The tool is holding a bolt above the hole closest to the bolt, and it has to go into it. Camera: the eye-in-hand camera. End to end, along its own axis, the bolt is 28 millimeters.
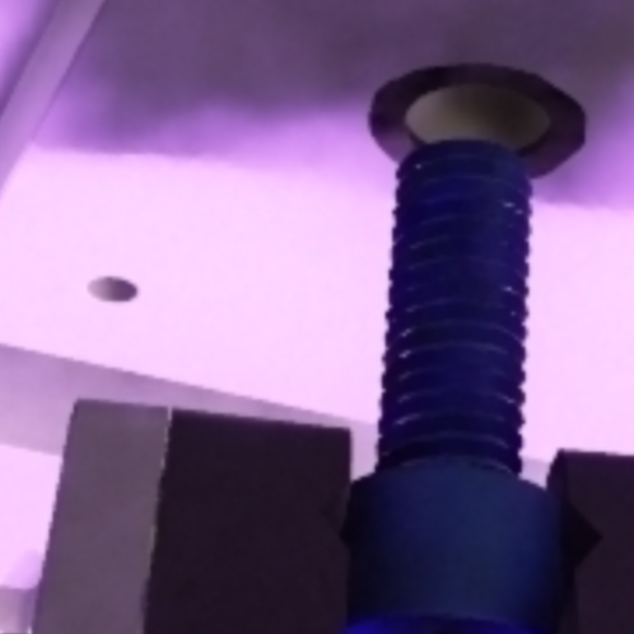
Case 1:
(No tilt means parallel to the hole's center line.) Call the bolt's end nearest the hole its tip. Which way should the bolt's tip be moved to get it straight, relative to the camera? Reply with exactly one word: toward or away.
away
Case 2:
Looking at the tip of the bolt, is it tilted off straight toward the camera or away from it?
Toward
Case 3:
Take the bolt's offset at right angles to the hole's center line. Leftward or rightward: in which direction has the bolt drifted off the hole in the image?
Leftward
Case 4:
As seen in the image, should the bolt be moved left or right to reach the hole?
Right
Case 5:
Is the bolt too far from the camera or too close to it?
Too close to the camera, by 2 mm.
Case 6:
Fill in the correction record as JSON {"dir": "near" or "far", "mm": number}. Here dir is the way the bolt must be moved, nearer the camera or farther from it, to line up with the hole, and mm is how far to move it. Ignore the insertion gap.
{"dir": "far", "mm": 2}
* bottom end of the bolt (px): (464, 173)
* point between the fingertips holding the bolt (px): (433, 505)
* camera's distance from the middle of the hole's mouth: 14.5 cm
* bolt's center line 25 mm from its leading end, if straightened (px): (444, 594)
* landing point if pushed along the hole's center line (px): (467, 111)
